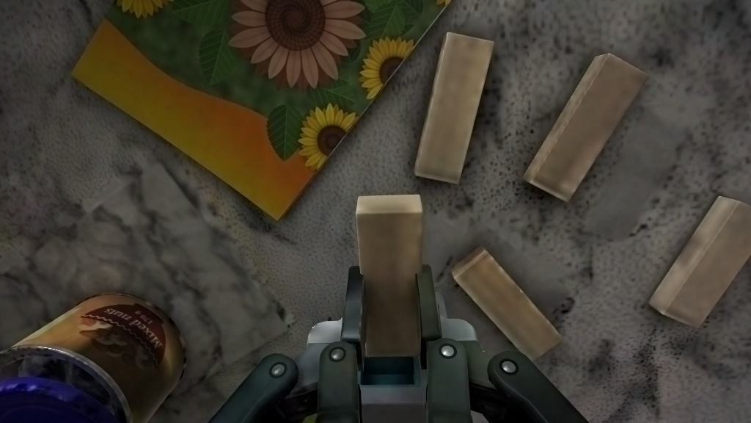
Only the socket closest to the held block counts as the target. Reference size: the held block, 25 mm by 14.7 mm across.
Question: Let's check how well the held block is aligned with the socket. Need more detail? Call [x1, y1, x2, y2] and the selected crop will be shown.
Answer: [250, 113, 560, 423]
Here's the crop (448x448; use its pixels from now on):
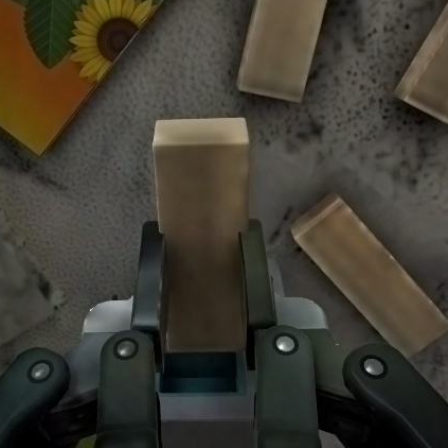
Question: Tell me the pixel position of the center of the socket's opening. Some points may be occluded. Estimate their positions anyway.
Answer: [198, 371]
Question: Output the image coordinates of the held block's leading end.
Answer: [206, 335]
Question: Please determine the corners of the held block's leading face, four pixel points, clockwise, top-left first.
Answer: [169, 319], [243, 317], [246, 352], [167, 353]
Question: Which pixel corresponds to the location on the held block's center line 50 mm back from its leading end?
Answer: [203, 208]
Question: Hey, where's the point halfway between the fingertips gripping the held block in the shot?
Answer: [204, 242]
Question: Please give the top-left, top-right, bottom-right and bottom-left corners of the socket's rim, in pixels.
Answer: [160, 353], [236, 351], [239, 392], [158, 393]
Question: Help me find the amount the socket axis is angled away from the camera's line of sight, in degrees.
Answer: 39°
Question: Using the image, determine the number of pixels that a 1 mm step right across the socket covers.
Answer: 2.9
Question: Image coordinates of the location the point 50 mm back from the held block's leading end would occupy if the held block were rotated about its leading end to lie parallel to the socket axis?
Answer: [203, 210]
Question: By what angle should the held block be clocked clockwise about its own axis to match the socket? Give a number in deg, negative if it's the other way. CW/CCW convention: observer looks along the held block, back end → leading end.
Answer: 0
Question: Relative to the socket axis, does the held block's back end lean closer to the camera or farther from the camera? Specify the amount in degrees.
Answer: farther, 1°
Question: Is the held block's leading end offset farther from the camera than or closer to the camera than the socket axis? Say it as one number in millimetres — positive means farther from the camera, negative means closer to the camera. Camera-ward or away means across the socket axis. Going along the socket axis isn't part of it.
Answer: 0
